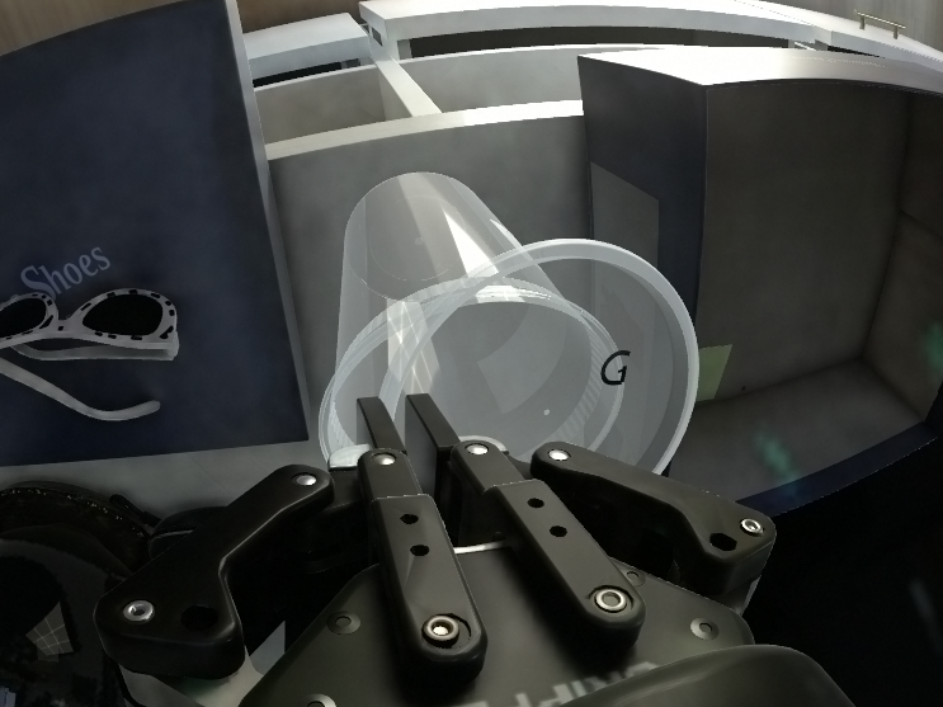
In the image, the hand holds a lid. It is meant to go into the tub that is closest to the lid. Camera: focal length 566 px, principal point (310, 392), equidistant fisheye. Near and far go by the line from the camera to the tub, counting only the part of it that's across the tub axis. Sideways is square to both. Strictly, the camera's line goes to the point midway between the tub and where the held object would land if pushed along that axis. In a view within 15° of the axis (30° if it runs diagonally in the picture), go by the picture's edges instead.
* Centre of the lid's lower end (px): (546, 411)
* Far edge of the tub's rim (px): (508, 500)
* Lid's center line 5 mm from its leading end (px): (552, 419)
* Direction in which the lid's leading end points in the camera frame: [-0.05, -0.46, 0.89]
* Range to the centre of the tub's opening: 21.2 cm
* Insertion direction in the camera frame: [-0.02, -0.68, 0.73]
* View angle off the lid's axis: 39 degrees
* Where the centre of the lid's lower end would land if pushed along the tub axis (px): (531, 377)
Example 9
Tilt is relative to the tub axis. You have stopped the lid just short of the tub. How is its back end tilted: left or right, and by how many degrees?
Right, 9°
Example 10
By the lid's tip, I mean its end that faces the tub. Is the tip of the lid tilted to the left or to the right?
The tip is tilted to the left.
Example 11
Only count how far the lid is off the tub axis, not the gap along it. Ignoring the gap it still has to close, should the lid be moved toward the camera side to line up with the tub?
No
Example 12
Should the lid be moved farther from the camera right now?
Yes
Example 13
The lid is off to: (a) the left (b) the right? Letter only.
b
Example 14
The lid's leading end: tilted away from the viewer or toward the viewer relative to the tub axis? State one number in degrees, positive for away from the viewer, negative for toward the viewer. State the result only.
13
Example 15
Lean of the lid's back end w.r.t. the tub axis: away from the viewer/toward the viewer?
Toward
